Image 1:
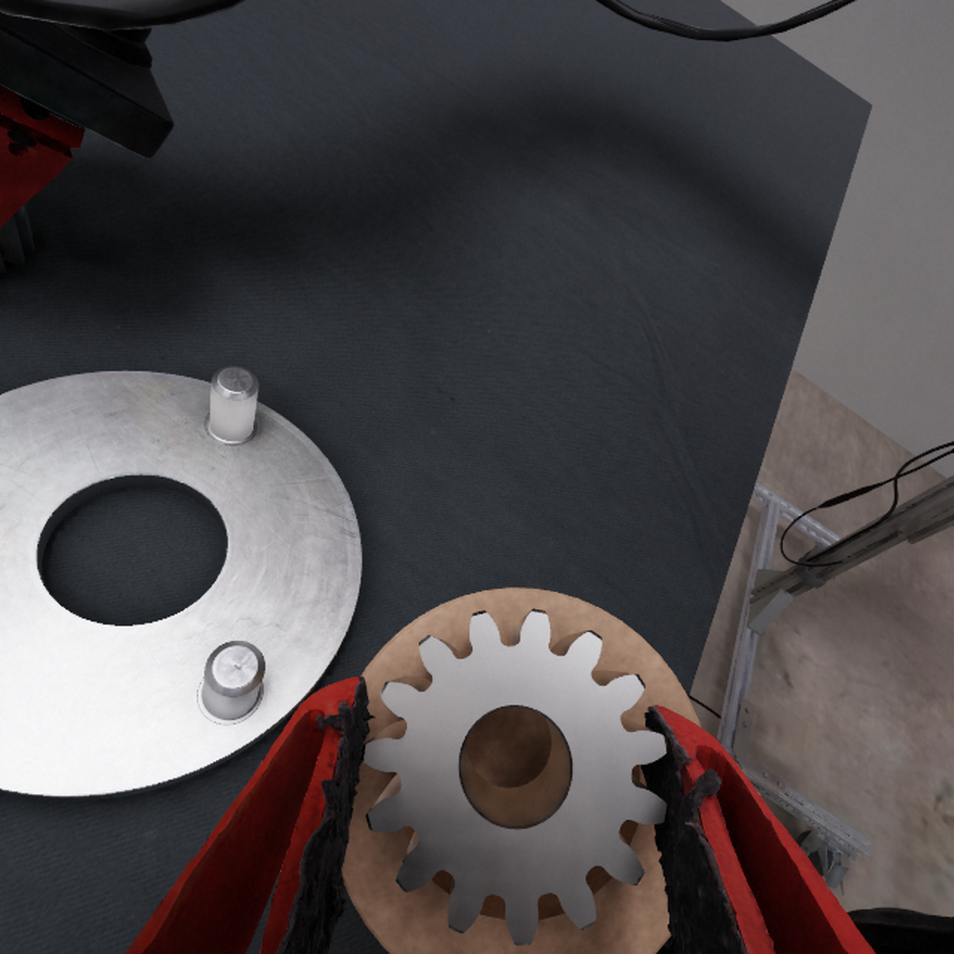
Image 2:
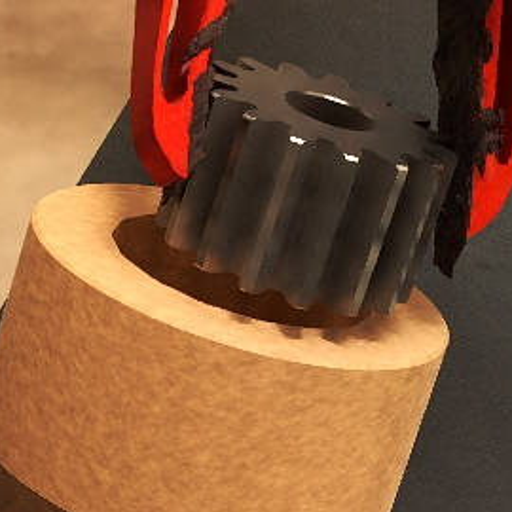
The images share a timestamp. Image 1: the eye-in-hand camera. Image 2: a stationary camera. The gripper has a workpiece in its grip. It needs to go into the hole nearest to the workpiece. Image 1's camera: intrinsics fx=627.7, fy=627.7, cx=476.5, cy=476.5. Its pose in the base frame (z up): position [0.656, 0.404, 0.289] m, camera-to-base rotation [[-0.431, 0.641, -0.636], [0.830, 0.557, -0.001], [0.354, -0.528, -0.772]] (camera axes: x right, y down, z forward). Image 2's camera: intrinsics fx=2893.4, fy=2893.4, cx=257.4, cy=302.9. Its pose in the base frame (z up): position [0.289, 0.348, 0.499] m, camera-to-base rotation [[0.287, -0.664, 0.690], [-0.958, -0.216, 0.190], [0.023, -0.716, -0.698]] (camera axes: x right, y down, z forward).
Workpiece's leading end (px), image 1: (508, 740)
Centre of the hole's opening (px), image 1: (519, 784)
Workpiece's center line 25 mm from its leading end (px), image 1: (515, 764)
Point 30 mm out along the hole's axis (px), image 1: (533, 834)
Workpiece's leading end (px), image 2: (281, 257)
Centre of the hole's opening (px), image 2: (242, 269)
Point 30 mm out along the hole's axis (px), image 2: (296, 98)
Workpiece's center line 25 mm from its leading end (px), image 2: (330, 114)
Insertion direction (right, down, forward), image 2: [-0.29, 0.90, 0.32]
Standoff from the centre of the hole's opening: 6.1 mm
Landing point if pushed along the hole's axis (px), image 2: (270, 292)
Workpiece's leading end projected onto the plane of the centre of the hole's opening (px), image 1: (507, 735)
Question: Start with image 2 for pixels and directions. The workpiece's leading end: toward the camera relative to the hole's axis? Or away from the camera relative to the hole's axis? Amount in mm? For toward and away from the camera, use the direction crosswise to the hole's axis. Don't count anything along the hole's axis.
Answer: Toward, 6.7 mm
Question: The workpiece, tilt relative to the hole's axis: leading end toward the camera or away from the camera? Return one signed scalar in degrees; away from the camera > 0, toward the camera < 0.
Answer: 1
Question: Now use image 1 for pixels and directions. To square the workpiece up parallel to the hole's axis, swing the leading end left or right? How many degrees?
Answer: 0°
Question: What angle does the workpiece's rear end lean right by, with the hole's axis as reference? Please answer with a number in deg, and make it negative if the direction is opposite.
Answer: 0
